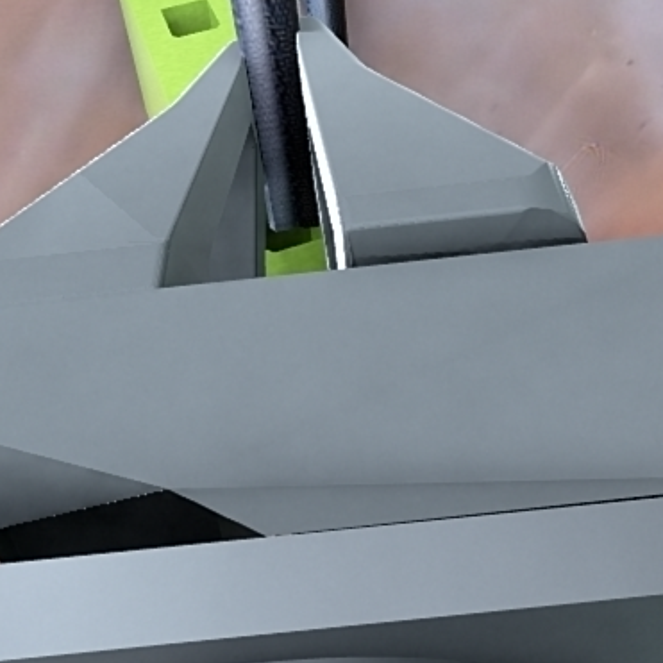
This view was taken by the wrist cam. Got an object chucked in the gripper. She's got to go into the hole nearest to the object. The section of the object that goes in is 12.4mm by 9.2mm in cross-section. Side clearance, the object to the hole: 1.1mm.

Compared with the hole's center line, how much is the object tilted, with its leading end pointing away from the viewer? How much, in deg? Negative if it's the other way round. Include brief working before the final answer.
Leading end at [296, 205]
30 mm back along its center line: [275, 65]
If it were straight, that would be at [277, 62]
The difference has a component of 2.7 px toward the viewer
At about 3.54 px/mm, that's 2.7 / 3.54 = 0.8 mm
Its tail end leans asin(0.8 / 30) = 2° that way, so its leading end points away from the viewer
Answer: 2

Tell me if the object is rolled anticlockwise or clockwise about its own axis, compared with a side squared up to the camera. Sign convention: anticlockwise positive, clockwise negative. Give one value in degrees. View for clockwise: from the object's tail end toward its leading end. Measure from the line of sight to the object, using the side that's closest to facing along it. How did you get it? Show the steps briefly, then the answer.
Across its leading end, its midline runs from [269, 208] to [322, 203]
Square to the camera, that would run from [269, 209] to [322, 201]
So it's rolled about 4° clockwise
Answer: -4

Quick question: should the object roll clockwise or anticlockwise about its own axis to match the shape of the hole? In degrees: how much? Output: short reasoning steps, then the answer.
Across its leading end, its midline runs from [269, 208] to [322, 203]
Matched to the hole, that would run from [271, 213] to [321, 198]
So it's rolled about 16° clockwise
Answer: 16° anticlockwise

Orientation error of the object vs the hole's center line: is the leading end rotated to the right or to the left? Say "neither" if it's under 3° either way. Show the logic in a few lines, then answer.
Leading end at [296, 205]
30 mm back along its center line: [275, 65]
If it were straight, that would be at [277, 62]
The difference has a component of 2.0 px to the left
At about 6.46 px/mm, that's 2.0 / 6.46 = 0.3 mm
Its tail end leans asin(0.3 / 30) = 1° that way, so its leading end points to the right
Answer: neither

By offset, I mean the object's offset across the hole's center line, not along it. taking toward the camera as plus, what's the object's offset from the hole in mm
-1.5 mm

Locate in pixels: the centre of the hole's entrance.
[287, 217]

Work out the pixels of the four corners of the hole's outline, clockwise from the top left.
[244, 201], [305, 183], [332, 235], [268, 254]

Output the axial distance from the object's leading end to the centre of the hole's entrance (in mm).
1.2

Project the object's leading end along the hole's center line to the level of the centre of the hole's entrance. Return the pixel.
[296, 210]
